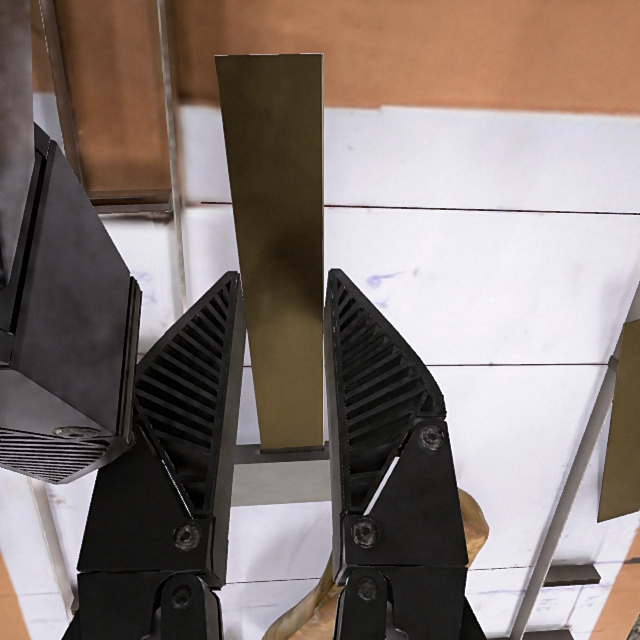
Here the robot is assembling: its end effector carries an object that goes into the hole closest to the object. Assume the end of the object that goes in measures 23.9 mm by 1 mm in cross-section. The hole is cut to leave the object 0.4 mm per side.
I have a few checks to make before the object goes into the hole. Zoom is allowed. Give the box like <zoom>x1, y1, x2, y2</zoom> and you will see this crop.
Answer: <zoom>170, 280, 390, 500</zoom>
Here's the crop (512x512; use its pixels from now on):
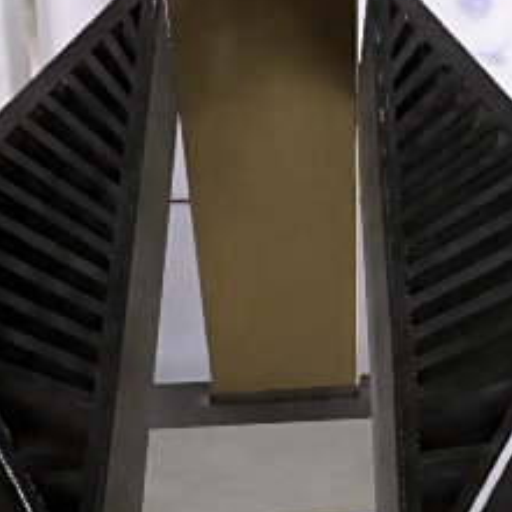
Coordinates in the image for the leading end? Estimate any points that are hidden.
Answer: [286, 386]
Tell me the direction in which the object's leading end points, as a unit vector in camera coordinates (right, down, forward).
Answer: [0.01, 0.80, 0.60]
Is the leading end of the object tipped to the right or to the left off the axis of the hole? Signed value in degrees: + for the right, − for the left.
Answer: 4
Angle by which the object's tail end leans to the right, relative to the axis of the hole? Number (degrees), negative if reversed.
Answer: -4
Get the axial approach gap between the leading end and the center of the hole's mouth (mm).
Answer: 3 mm
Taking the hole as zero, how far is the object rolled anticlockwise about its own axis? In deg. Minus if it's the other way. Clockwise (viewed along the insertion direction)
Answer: -1
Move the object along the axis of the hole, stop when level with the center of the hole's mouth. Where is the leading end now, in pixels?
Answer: [285, 394]
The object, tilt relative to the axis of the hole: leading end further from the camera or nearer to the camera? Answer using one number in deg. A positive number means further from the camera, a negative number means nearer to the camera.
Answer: -13
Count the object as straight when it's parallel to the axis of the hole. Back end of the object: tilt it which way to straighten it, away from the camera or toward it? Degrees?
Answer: Toward the camera, 13°
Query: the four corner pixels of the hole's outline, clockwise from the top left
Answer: [208, 394], [358, 386], [359, 397], [208, 405]
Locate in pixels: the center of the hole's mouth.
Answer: [284, 395]
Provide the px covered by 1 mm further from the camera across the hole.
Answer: 5.7
